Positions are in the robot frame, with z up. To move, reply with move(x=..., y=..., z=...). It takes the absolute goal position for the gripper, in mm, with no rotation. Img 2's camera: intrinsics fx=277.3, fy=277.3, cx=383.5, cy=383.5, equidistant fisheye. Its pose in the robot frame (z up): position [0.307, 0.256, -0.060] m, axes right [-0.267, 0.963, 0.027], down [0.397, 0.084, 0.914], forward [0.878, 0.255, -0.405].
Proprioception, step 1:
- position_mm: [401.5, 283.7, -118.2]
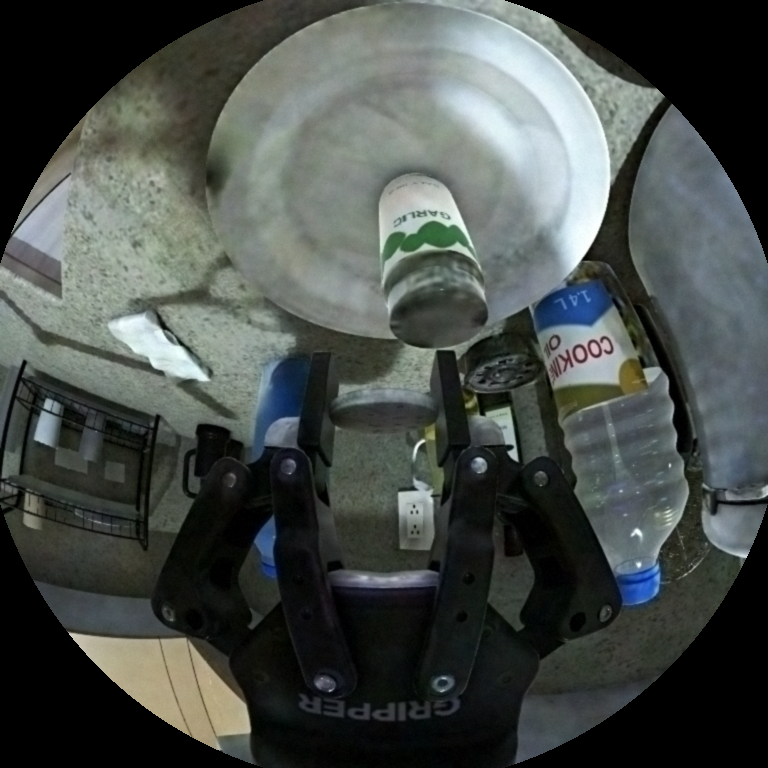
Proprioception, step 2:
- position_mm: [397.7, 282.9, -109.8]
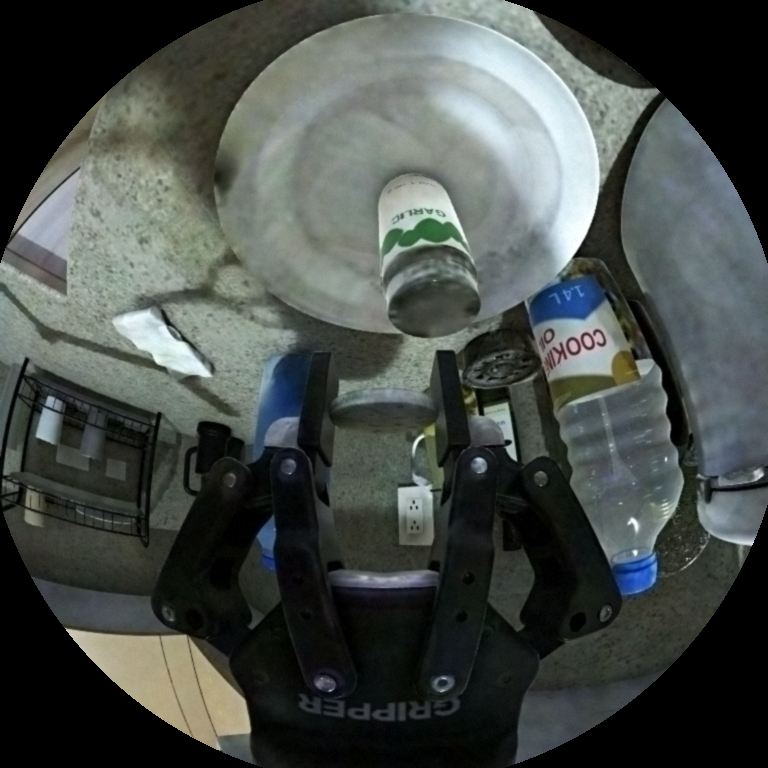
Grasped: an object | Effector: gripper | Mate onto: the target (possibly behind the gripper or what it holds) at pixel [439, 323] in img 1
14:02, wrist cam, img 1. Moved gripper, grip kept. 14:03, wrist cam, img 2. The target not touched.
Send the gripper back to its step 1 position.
move(x=401.5, y=283.7, z=-118.2)
